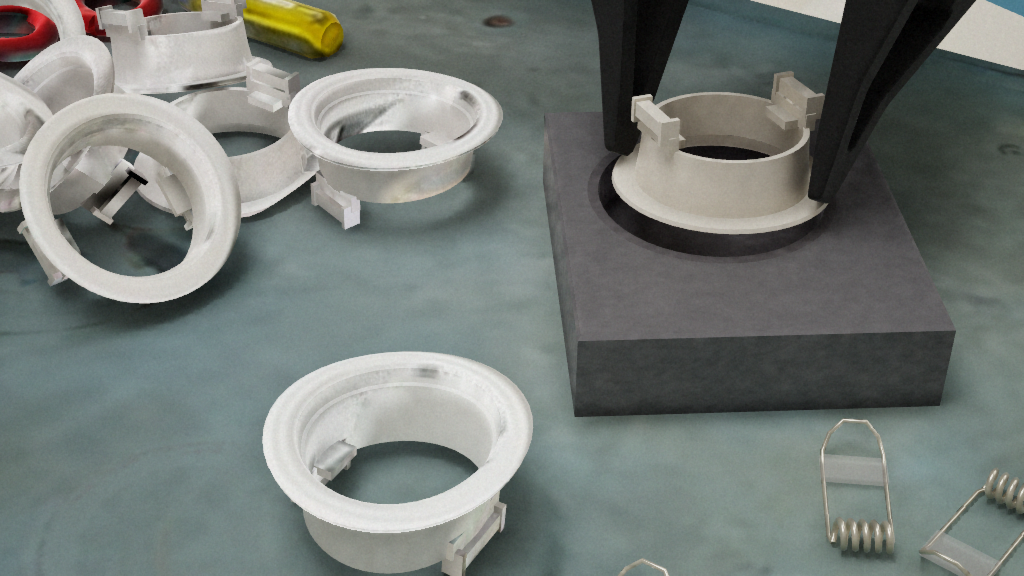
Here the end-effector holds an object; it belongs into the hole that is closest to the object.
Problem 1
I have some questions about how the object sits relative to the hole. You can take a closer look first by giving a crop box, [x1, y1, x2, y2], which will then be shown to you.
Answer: [440, 10, 870, 440]
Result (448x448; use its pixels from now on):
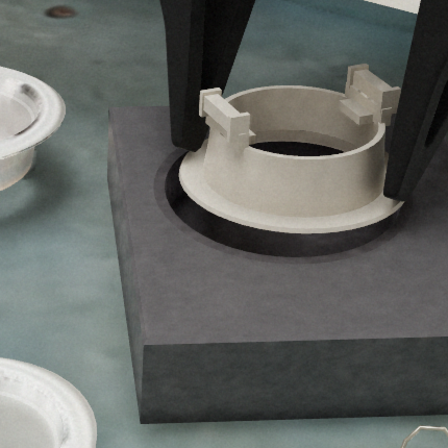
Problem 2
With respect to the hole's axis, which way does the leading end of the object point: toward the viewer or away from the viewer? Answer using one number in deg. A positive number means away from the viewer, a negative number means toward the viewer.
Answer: -5
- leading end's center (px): (292, 181)
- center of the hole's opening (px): (282, 190)
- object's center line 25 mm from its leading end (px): (300, 96)
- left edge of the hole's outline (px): (165, 179)
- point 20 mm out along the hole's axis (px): (288, 126)
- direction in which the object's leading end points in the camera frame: [-0.01, 0.86, 0.52]
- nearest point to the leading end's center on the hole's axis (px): (283, 181)
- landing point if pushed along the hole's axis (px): (292, 189)
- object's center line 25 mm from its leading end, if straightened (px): (301, 100)
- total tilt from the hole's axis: 5°
